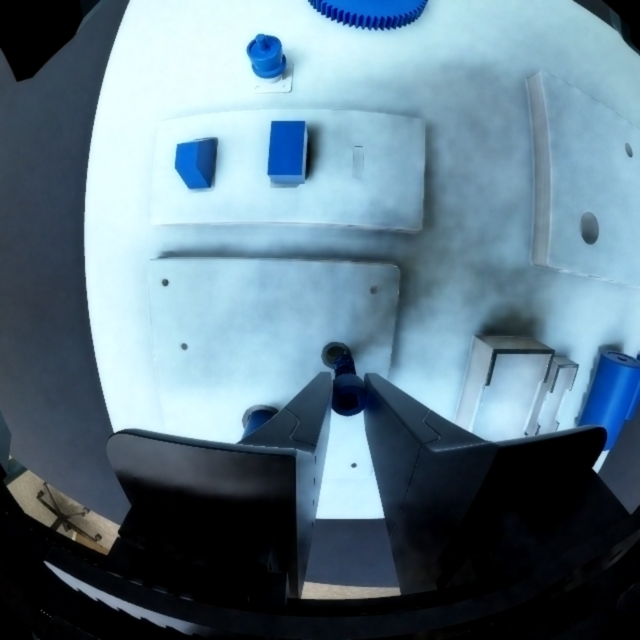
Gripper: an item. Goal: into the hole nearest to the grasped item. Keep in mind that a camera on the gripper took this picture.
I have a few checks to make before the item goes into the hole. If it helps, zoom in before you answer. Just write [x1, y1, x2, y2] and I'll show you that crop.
[290, 320, 390, 420]
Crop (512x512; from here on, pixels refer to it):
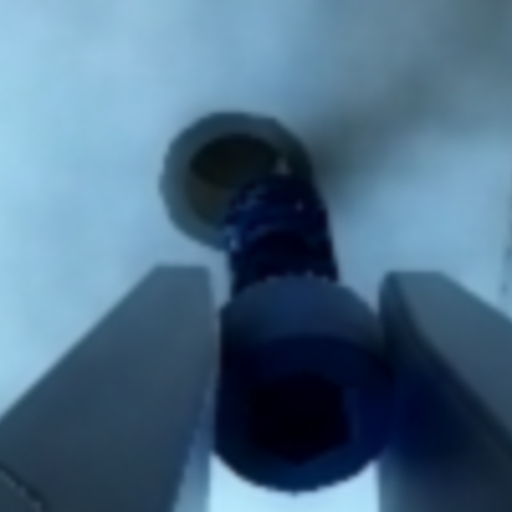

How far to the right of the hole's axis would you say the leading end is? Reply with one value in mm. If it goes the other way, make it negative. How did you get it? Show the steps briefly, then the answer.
Leading end at [275, 217], hole at [237, 183]
Gap along the axis ≈ 4.5 mm
Pushed straight in, it lands at [272, 197]
Its miss has a component of 32.9 px to the right
Scale that way ≈ 11.98 px/mm
Offset = 32.9 / 11.98 = 2.7 mm
Answer: 2.7

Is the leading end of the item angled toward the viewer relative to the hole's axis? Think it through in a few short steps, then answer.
If it were straight, the item would be seen about 23° from end-on
It's seen about 28° from end-on
Its rear end leans 28 - 23 = 5° away from the viewer, so its leading end points toward the viewer
Answer: Yes

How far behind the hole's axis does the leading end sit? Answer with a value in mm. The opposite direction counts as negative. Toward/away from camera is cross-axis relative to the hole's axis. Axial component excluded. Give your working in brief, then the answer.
Leading end at [275, 217], hole at [237, 183]
Gap along the axis ≈ 4.5 mm
Pushed straight in, it lands at [272, 197]
Its miss has a component of 18.3 px away from the viewer
Scale that way ≈ 11.11 px/mm
Offset = 18.3 / 11.11 = 1.6 mm
Answer: 1.6

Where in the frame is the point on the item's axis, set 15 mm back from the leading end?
[288, 313]

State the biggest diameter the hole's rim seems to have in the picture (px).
106

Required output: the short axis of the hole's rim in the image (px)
98

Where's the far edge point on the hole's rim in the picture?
[244, 232]

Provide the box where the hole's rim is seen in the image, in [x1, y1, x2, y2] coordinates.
[184, 133, 290, 231]

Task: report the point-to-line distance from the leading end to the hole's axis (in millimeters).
3.2
